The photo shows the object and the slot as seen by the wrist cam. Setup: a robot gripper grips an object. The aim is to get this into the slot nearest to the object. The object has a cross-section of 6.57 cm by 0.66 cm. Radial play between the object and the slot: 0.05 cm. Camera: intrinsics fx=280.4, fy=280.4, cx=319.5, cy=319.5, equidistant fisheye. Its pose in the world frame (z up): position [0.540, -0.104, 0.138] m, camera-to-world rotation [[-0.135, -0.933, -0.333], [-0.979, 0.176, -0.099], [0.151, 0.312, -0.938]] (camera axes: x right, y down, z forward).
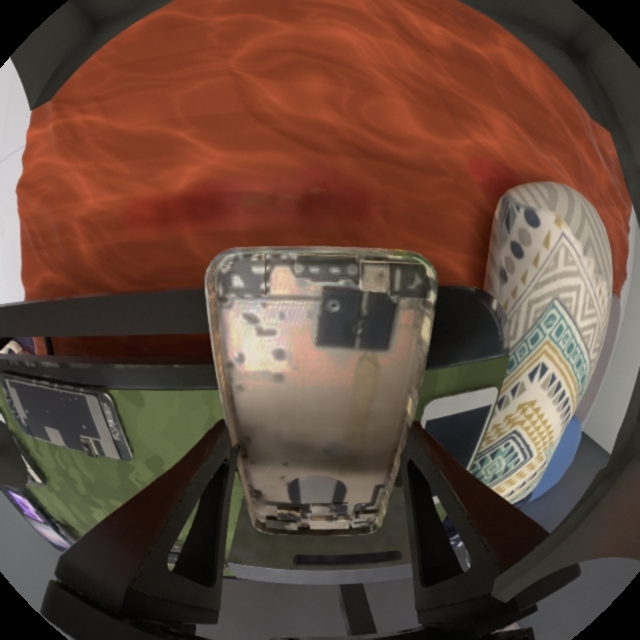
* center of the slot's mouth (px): (348, 559)
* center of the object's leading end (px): (316, 531)
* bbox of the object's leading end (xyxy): [265, 525, 369, 536]
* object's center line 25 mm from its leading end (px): (317, 509)
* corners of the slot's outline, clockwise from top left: (293, 554), (400, 549), (402, 559), (292, 564)
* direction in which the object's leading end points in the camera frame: [-0.02, 0.94, 0.33]
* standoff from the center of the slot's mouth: 33 mm
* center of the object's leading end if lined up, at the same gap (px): (353, 537)
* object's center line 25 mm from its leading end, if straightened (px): (316, 508)
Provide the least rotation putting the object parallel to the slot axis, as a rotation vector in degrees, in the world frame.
[0, 1, 0]
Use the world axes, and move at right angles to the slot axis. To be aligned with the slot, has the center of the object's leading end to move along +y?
no
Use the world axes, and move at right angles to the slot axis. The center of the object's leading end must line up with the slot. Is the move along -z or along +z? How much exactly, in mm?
7 mm +z
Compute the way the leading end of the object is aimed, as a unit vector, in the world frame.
[-0.99, 0.15, -0.02]
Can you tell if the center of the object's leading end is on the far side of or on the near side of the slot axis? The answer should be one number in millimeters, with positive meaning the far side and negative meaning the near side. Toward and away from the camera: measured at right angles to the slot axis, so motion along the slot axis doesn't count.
2
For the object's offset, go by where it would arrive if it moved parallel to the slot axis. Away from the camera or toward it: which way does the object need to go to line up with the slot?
toward
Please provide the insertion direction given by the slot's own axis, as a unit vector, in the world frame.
[-0.99, 0.14, 0.00]
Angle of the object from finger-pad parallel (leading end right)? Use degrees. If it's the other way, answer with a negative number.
0
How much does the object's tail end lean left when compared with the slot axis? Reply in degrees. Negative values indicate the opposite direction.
-1
